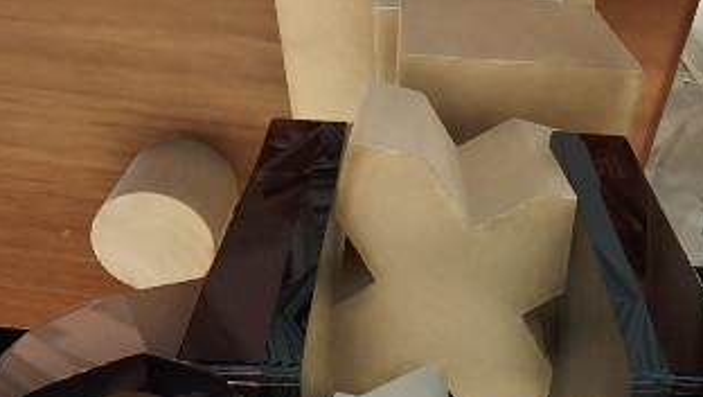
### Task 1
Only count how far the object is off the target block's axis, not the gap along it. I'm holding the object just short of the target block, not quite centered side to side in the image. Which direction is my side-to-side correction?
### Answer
Rightward.
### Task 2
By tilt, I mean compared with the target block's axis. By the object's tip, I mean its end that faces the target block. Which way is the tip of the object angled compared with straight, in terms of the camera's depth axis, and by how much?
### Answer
Away from the camera, 9°
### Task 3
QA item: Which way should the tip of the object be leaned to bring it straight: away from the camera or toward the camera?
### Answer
The tip should be leaned 9° toward the camera.
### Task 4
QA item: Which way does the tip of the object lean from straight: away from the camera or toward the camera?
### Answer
The tip leans 9° away from the camera.
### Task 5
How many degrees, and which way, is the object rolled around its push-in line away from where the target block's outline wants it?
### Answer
11° clockwise.
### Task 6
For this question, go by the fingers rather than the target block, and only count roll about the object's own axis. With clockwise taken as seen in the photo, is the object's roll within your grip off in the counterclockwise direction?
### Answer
No
